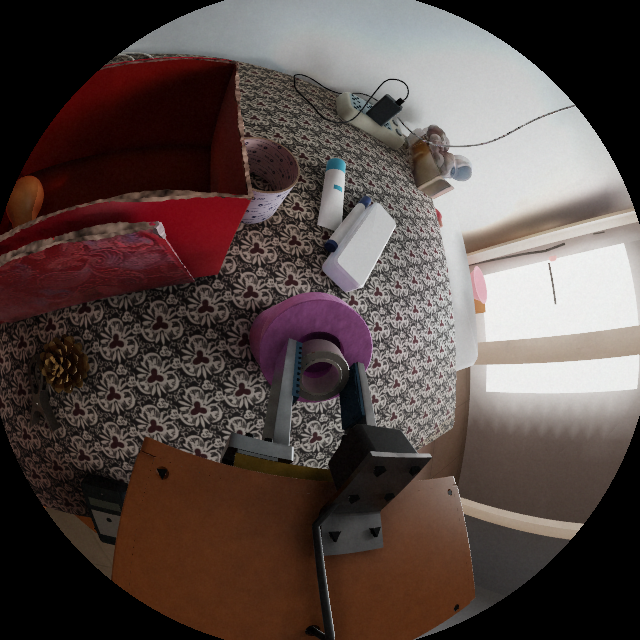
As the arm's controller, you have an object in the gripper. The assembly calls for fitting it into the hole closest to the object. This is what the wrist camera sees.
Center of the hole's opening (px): [317, 357]
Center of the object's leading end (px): [315, 363]
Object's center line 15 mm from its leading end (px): [319, 375]
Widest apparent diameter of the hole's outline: 55 px
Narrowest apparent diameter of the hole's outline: 47 px
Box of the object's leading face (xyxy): [288, 338, 342, 386]
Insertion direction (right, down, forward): [-0.18, -0.32, 0.93]
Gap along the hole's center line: 4.6 mm
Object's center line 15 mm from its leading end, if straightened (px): [319, 374]
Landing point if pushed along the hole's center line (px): [314, 360]
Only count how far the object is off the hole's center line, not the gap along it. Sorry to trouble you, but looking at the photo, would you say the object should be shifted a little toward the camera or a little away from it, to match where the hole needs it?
toward
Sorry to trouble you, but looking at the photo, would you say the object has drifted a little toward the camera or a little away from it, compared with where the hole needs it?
away
